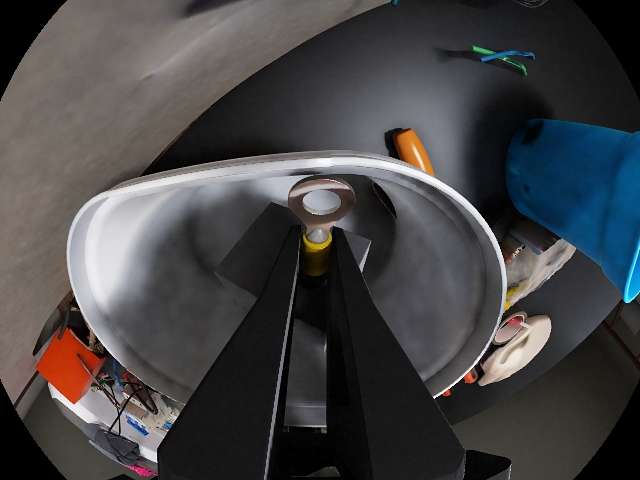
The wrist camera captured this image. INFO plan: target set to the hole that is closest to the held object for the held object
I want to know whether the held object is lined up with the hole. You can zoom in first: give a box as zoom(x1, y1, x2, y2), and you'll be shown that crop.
zoom(250, 180, 420, 350)
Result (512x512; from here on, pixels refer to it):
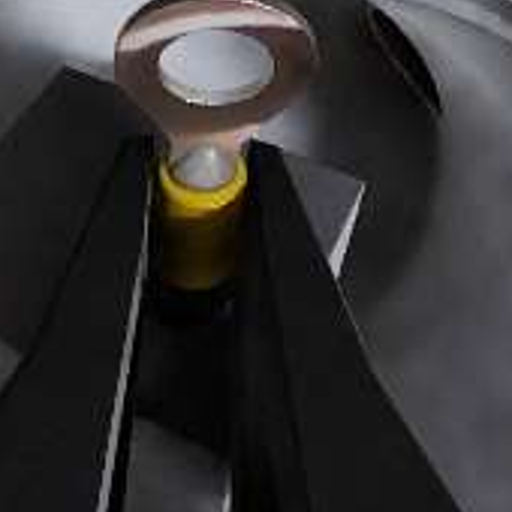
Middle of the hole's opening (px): (181, 279)
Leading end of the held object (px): (192, 245)
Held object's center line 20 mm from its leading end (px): (202, 163)
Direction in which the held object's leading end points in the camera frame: [-0.08, 0.50, 0.86]
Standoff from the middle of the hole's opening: 12.3 mm
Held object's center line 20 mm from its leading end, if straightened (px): (188, 147)
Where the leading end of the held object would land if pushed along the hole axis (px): (194, 290)
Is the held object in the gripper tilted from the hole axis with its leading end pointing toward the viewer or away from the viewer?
Away
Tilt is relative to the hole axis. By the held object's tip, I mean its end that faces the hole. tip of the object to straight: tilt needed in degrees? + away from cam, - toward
-6°
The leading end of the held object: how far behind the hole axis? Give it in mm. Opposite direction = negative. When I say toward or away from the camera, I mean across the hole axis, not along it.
-1.9
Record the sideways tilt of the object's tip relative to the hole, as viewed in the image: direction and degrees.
Left, 4°
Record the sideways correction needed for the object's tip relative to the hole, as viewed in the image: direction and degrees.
Right, 4°
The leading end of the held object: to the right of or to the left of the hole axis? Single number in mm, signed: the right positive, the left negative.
1.8
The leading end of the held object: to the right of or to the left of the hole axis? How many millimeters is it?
Right, 1.8 mm
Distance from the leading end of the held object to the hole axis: 2.6 mm
